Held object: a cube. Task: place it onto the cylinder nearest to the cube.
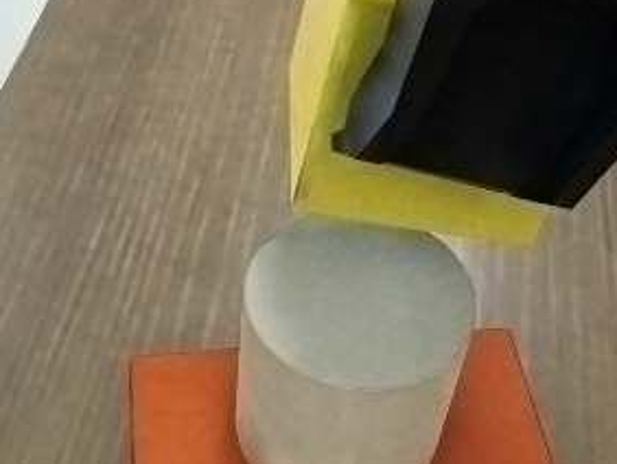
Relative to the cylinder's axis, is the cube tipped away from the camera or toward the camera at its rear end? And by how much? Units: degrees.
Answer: away, 6 degrees

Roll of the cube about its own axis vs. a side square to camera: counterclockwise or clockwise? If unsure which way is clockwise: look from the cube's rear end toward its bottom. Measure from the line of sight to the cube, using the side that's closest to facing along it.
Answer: counterclockwise

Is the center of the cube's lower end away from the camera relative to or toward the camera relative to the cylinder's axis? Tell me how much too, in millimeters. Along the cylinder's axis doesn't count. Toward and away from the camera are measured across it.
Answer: away, 11.5 mm

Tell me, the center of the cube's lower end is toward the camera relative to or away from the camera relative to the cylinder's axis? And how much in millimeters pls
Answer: away, 11.5 mm

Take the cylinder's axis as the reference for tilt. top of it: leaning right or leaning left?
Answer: right

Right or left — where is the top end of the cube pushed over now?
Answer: It is pushed over to the right.
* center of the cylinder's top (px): (362, 291)
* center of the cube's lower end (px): (404, 153)
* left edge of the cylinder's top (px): (245, 269)
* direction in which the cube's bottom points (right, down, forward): [-0.29, 0.72, 0.63]
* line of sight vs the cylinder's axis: 40 degrees
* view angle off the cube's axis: 54 degrees
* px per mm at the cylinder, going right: 7.9
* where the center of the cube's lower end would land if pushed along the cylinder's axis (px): (389, 230)
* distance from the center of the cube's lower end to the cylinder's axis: 11.6 mm
